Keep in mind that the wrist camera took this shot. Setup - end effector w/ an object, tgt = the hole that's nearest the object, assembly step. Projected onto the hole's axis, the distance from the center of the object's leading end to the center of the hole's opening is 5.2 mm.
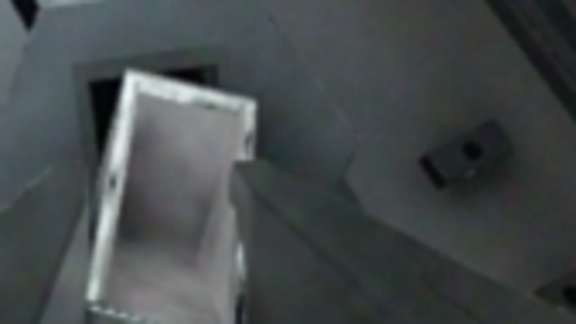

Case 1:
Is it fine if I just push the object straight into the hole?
Not yet. Roll the object 22° anticlockwise, as seen from its tail end. Then slide it straight in.
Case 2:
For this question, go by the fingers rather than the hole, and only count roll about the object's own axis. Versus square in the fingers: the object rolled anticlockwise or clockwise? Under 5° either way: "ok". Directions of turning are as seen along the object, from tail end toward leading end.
Clockwise
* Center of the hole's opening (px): [162, 164]
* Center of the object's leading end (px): [165, 173]
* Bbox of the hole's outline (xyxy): [86, 63, 236, 260]
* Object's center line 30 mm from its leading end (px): [190, 230]
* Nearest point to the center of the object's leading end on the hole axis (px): [165, 171]
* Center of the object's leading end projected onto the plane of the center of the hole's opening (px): [162, 165]
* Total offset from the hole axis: 0.2 mm
